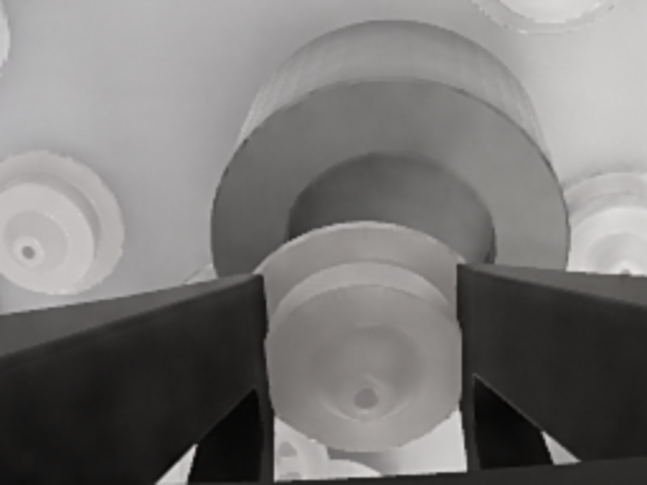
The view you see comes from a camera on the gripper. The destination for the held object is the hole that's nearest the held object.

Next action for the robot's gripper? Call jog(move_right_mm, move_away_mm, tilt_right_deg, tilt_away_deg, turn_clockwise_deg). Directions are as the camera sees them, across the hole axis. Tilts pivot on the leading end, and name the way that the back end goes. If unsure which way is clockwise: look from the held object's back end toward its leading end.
jog(2.5, 5.9, -4, 1, 0)
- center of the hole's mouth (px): (389, 251)
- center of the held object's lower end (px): (363, 334)
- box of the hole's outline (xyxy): [283, 152, 496, 340]
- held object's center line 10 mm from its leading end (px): (365, 389)
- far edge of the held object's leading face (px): (358, 437)
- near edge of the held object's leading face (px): (370, 215)
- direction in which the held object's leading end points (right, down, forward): [-0.03, -0.48, 0.88]
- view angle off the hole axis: 28.5°
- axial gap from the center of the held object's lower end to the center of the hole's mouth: 30.1 mm
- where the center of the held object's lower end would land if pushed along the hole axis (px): (373, 211)
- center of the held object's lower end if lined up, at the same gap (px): (383, 380)
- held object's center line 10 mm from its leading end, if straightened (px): (359, 390)
